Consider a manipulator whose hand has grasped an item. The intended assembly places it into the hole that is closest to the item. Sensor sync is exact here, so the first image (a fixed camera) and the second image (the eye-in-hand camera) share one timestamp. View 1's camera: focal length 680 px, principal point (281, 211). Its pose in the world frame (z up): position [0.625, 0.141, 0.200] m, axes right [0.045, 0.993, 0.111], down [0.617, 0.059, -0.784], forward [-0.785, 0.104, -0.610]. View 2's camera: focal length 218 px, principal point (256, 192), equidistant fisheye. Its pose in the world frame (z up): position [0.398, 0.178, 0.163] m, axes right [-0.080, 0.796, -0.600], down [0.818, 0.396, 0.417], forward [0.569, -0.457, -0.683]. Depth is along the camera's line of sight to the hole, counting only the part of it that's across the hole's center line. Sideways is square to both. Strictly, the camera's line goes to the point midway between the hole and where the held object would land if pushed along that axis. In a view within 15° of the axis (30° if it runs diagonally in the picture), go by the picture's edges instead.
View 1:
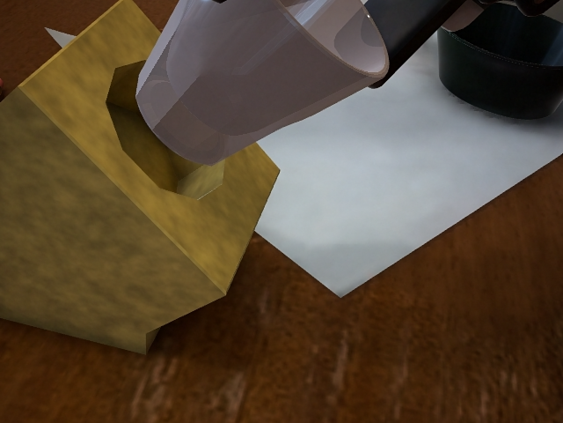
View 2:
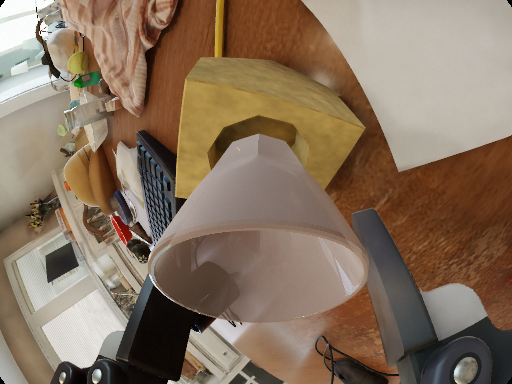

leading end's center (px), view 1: (182, 119)
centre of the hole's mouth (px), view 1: (170, 128)
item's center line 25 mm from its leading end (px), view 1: (235, 66)
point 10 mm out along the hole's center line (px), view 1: (192, 112)
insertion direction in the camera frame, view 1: [-0.74, 0.40, 0.54]
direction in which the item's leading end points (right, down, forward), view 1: [-0.68, 0.53, 0.50]
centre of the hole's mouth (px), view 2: (259, 161)
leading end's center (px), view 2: (259, 169)
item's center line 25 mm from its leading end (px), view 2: (259, 209)
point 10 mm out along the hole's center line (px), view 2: (260, 176)
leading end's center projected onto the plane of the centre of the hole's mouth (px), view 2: (258, 161)
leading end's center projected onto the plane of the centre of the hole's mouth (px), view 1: (170, 127)
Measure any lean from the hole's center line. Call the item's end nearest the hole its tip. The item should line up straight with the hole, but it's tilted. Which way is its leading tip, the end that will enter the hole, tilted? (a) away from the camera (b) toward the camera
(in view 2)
a
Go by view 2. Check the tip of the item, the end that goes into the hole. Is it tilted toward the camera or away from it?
Away from it
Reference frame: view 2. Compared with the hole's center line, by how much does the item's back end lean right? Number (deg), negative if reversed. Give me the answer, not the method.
-4
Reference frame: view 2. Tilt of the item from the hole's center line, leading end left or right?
right
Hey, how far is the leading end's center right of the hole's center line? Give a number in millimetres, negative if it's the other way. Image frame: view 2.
0
